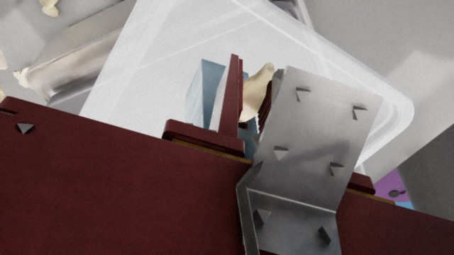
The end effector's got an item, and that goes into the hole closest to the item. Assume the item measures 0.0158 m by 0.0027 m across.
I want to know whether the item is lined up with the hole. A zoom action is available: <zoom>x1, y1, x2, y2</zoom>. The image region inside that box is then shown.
<zoom>190, 50, 300, 160</zoom>
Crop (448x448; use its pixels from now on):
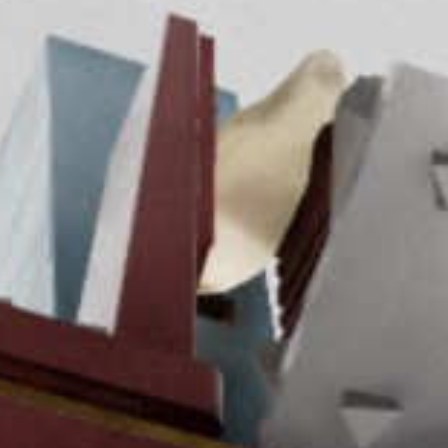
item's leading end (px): [191, 286]
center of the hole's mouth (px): [170, 294]
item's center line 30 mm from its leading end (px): [310, 91]
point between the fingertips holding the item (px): [246, 126]
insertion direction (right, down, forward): [-0.39, 0.69, 0.62]
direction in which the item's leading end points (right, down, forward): [-0.45, 0.74, 0.50]
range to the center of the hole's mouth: 20.3 cm
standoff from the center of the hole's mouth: 2 mm
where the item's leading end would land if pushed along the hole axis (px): [186, 295]
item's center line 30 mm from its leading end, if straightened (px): [297, 101]
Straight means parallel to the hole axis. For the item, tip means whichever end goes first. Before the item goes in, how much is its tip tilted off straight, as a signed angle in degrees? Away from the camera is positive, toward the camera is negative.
-8°
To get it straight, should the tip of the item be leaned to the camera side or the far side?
Lean it 8° to the far side.
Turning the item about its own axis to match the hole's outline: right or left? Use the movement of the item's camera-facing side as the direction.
left
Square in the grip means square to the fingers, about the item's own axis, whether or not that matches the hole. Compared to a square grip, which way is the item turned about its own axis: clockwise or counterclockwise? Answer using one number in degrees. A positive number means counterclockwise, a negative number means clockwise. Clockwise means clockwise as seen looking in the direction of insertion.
+12
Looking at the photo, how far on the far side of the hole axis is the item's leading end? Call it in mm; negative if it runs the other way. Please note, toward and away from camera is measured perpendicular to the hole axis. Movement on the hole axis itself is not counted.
+2
